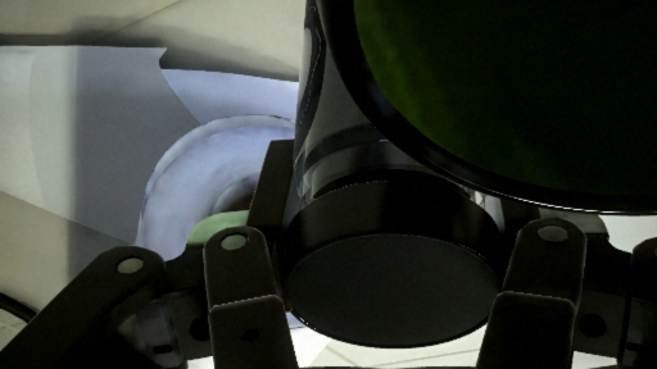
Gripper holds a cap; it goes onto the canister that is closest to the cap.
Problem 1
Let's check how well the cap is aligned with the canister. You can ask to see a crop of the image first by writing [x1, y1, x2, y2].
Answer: [230, 40, 540, 350]
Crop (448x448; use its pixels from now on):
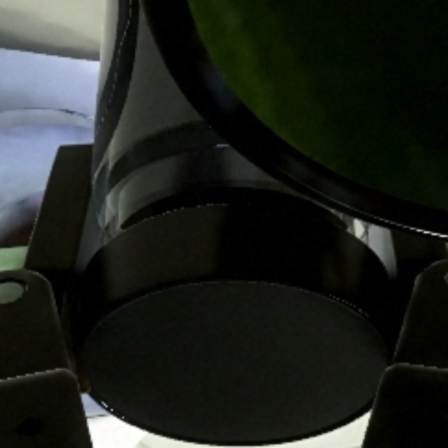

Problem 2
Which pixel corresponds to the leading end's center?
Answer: (234, 301)

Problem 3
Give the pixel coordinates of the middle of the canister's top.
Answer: (233, 222)

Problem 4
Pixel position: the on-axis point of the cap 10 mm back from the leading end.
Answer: (234, 360)

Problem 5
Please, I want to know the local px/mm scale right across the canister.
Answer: 6.7

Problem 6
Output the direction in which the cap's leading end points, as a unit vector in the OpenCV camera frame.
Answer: [0.05, -0.77, 0.63]

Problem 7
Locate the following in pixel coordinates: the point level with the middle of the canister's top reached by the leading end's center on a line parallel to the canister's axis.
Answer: (234, 223)

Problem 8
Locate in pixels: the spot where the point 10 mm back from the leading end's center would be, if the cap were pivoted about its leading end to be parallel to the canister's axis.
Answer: (234, 364)

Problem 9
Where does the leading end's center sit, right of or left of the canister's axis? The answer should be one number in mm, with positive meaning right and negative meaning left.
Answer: 0.2

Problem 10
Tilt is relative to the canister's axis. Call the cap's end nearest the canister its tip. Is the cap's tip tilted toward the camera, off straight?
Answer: No.

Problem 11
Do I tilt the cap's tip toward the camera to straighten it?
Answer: Yes.
